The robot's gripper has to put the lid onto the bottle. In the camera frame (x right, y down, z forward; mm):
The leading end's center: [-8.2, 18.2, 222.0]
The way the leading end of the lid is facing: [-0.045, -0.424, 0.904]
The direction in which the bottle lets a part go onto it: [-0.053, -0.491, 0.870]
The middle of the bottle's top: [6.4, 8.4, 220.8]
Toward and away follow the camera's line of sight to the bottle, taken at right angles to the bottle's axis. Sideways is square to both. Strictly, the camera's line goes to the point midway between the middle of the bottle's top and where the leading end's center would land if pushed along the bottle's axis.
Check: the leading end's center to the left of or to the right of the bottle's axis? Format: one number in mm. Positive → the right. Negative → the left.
-15.4
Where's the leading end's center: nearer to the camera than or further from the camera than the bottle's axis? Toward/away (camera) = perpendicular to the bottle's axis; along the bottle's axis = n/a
further
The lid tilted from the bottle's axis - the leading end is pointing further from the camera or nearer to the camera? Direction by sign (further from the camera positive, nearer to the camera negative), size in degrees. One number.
+4
